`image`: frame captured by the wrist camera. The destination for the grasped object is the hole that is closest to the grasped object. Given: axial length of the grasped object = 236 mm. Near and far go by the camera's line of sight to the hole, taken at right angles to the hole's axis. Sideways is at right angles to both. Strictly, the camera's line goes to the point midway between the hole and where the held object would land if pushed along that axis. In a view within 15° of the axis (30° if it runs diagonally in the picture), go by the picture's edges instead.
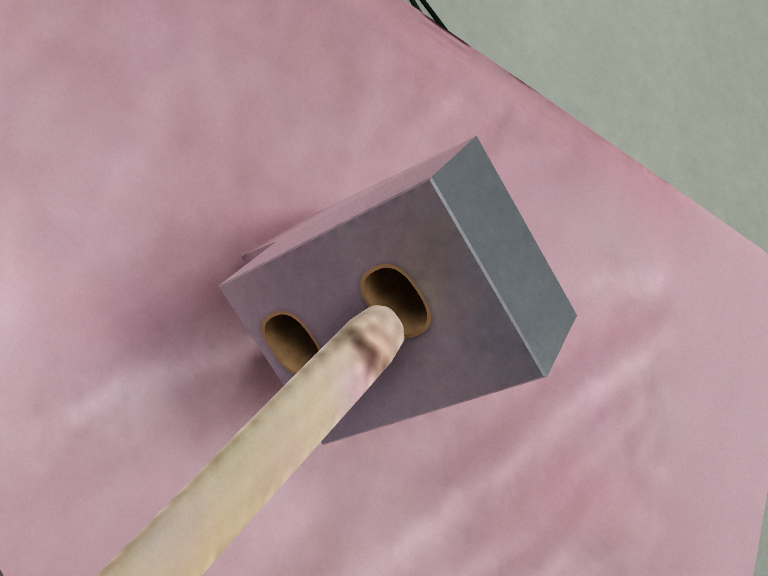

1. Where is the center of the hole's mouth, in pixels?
(395, 301)
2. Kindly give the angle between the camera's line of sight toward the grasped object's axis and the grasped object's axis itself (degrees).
53.8
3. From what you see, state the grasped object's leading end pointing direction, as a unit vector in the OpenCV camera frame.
[0.56, -0.57, 0.61]
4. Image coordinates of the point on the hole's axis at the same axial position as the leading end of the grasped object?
(391, 306)
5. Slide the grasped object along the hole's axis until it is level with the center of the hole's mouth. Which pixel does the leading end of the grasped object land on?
(394, 314)
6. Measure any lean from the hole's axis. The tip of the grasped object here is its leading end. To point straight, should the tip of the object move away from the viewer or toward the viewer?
away
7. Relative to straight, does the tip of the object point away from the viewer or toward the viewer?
toward
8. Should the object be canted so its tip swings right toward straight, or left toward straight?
Left
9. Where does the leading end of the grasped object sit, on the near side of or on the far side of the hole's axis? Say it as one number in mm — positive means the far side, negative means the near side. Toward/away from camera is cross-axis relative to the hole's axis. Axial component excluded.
+3
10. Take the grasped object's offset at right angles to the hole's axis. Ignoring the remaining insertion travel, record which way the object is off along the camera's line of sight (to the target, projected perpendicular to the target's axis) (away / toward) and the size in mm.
Away, 3 mm
